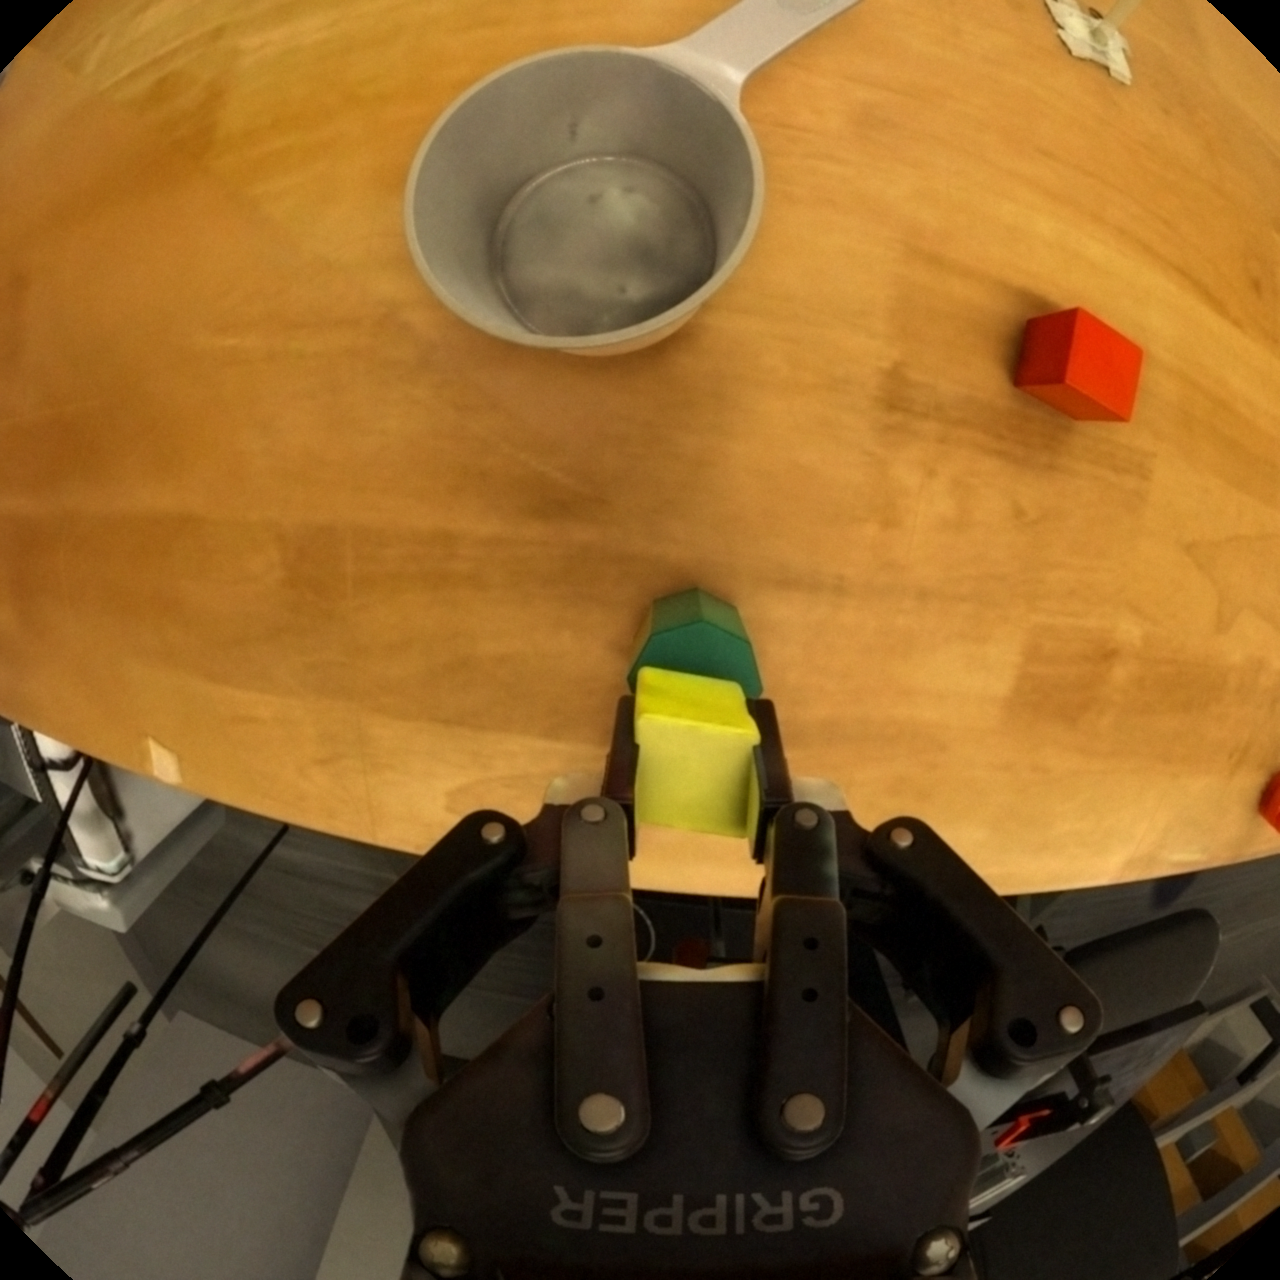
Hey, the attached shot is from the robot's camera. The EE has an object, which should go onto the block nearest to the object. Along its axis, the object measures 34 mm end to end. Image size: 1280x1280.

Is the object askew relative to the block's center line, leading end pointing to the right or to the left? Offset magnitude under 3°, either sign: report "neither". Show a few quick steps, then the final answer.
Leading end at (688, 722)
30 mm back along its center line: (694, 773)
If it were straight, that would be at (692, 780)
The difference has a component of 2.9 px to the right
At about 4.28 px/mm, that's 2.9 / 4.28 = 0.7 mm
Its rear end leans asin(0.7 / 30) = 1° that way, so its leading end points to the left
Answer: neither
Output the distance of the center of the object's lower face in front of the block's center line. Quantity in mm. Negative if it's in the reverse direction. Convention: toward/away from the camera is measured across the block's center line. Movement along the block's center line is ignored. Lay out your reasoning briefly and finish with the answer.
Leading end at (688, 722), block at (695, 686)
Gap along the axis ≈ 8.5 mm
Pushed straight on, it lands at (687, 709)
Its miss has a component of 22.4 px away from the viewer
Scale that way ≈ 3.11 px/mm
Offset = 22.4 / 3.11 = 7.2 mm
Answer: -7.2
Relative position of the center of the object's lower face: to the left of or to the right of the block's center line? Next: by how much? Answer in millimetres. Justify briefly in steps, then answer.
Leading end at (688, 722), block at (695, 686)
Gap along the axis ≈ 8.5 mm
Pushed straight on, it lands at (687, 709)
Its miss has a component of 10.0 px to the left
Scale that way ≈ 3.44 px/mm
Offset = 10.0 / 3.44 = 2.9 mm
Answer: 2.9 mm left
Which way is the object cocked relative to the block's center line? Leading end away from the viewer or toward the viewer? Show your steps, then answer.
If it were straight, the object would be seen about 27° from end-on
It's seen about 24° from end-on
Its rear end leans 27 - 24 = 3° toward the viewer, so its leading end points away from the viewer
Answer: Away
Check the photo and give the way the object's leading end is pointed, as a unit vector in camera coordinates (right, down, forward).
[0.03, -0.27, 0.96]
